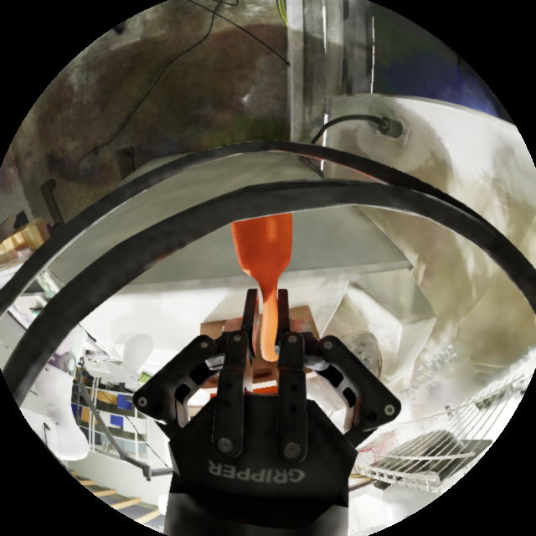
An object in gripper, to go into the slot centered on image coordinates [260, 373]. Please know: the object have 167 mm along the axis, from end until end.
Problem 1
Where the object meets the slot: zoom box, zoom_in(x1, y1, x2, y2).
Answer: zoom_in(220, 300, 320, 400)
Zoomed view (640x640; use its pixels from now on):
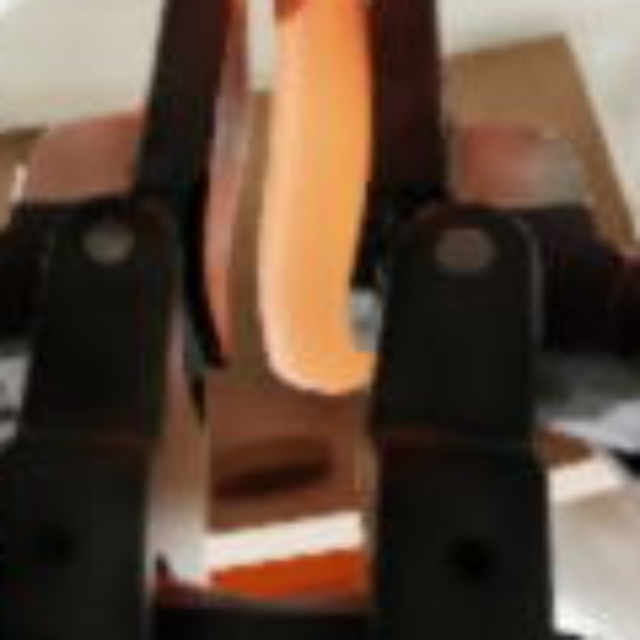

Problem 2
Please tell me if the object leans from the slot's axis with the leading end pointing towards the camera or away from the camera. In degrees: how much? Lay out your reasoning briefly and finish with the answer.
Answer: Leading end at (340, 375)
50 mm back along its center line: (325, 204)
If it were straight, that would be at (323, 258)
The difference has a component of 53.6 px away from the camera
At about 6.46 px/mm, that's 53.6 / 6.46 = 8.3 mm
Its tail end leans asin(8.3 / 50) = 10° that way, so its leading end points towards the camera
Final answer: towards, 10 degrees

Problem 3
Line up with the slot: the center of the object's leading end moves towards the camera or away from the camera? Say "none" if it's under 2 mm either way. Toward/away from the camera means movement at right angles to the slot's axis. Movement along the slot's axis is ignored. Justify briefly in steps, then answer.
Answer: Leading end at (340, 375), slot at (259, 468)
Gap along the axis ≈ 14.6 mm
Pushed straight in, it lands at (344, 400)
Its miss has a component of 46.2 px away from the camera
Scale that way ≈ 5.19 px/mm
Offset = 46.2 / 5.19 = 8.9 mm
Final answer: towards

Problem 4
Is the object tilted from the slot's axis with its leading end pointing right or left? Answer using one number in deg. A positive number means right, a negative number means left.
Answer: -3
